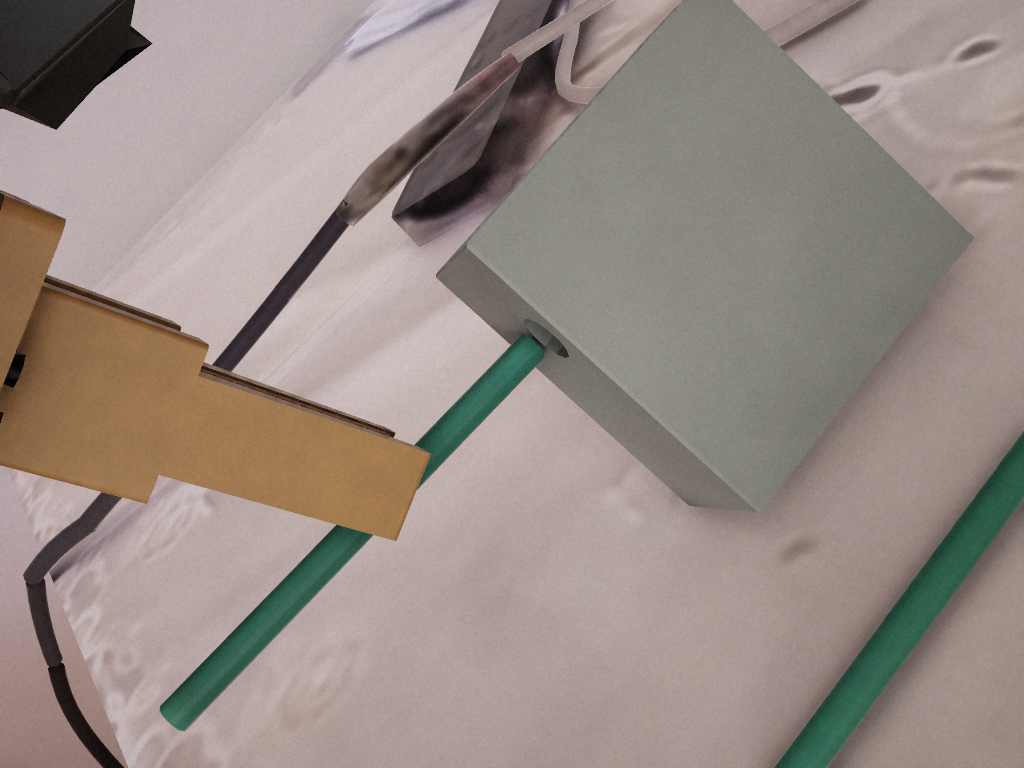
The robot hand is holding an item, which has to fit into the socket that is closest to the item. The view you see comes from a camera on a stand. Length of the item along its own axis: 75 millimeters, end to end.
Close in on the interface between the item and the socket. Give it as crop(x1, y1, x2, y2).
crop(390, 280, 600, 490)
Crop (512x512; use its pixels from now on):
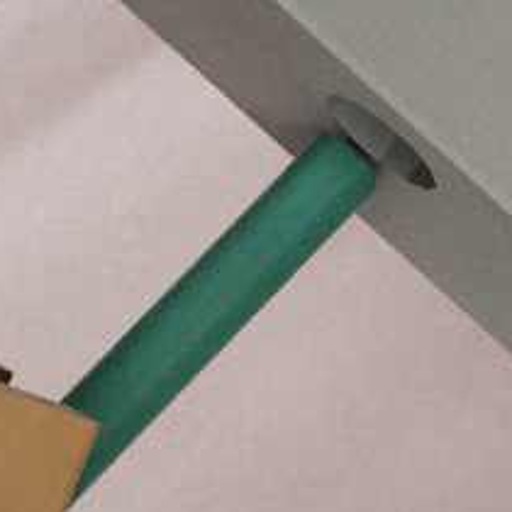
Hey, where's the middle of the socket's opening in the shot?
(380, 142)
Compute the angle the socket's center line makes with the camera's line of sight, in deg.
76°
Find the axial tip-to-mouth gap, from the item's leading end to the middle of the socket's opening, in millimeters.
0.4 mm
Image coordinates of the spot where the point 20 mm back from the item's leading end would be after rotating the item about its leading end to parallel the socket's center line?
(144, 399)
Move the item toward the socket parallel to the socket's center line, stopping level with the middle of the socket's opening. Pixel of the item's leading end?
(354, 153)
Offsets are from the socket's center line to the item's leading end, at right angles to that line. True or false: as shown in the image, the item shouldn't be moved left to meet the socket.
True
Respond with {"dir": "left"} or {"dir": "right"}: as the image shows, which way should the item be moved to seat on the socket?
{"dir": "right"}
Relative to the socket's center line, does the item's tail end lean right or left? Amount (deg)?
Left, 3°
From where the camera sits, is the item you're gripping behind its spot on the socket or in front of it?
Behind
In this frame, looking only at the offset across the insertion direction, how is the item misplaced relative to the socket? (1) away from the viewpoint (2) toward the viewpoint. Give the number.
1
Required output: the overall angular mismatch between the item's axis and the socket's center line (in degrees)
4°
